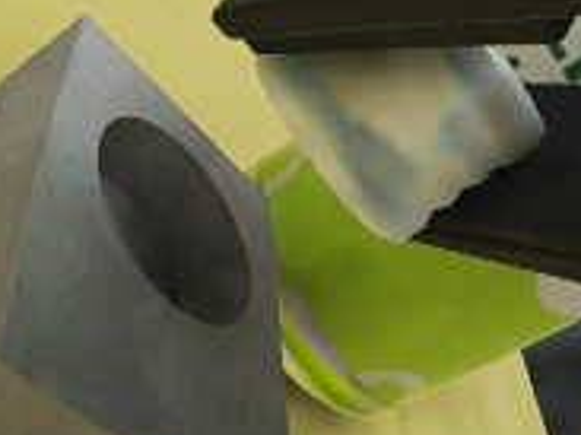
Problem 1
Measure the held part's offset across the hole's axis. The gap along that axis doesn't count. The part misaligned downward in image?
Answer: Yes
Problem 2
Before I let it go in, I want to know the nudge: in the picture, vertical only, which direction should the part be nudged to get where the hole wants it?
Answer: Up
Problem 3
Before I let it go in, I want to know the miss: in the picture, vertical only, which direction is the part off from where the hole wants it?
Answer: Down
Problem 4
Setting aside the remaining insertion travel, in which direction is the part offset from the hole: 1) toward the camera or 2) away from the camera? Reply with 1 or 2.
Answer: 1
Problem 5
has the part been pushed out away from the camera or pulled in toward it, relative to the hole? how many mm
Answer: pulled in toward the camera, 3.6 mm
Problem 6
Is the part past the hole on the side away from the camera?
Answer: No
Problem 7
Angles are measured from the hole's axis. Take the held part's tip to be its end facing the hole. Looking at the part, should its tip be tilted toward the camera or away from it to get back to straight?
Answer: away
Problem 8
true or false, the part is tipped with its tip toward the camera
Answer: true
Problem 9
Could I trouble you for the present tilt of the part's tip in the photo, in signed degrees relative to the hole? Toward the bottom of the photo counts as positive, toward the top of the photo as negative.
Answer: +5°
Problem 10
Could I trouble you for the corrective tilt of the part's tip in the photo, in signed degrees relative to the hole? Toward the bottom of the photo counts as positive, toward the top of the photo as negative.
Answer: -5°
